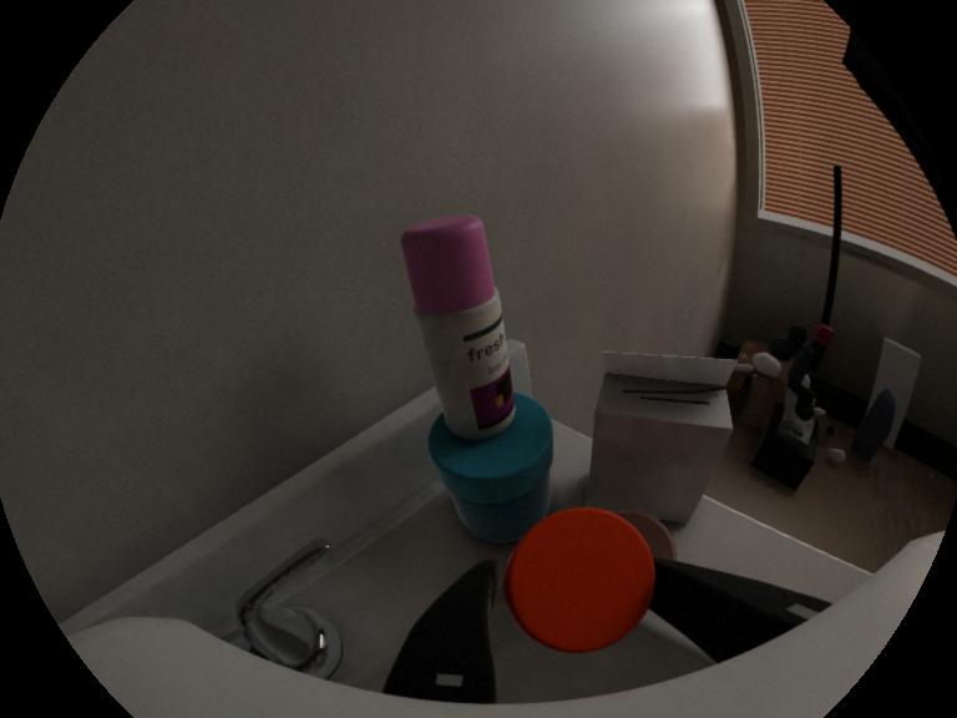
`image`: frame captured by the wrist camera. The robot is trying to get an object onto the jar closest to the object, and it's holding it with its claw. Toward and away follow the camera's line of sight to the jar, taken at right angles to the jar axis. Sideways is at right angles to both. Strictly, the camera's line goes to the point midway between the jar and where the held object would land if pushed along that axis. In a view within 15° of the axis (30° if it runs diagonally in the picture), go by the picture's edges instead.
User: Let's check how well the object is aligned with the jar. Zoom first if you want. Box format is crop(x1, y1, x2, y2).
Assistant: crop(400, 328, 790, 718)
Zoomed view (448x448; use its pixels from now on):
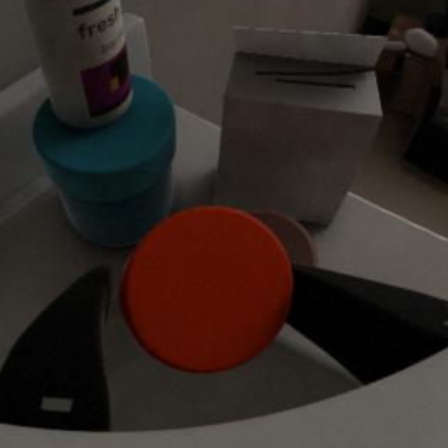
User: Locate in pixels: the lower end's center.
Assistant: [199, 291]
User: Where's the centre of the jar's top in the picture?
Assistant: [258, 260]
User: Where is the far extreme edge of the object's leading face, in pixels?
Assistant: [227, 222]
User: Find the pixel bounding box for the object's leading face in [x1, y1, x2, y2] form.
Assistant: [118, 217, 273, 367]
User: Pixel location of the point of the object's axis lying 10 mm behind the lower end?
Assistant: [207, 290]
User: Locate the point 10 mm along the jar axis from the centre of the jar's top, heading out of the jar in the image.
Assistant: [263, 249]
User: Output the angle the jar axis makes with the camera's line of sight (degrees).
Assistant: 25.8
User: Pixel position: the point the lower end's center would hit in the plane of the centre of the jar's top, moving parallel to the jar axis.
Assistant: [196, 305]
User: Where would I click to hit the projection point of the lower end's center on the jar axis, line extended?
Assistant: [266, 242]
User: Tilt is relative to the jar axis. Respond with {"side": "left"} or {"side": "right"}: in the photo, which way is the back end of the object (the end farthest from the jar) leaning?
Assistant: {"side": "right"}
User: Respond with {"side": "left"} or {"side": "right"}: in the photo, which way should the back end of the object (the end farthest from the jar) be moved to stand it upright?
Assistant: {"side": "left"}
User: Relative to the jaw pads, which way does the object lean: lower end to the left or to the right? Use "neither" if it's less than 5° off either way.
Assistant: neither
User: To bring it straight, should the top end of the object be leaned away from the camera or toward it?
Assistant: Lean it 12.0 degrees away from the camera.
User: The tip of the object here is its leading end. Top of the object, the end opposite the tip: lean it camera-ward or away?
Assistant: Away
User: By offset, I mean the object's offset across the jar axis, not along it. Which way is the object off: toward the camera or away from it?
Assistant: Toward the camera, 25 mm.
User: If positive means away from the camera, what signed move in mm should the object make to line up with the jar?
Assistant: +25 mm
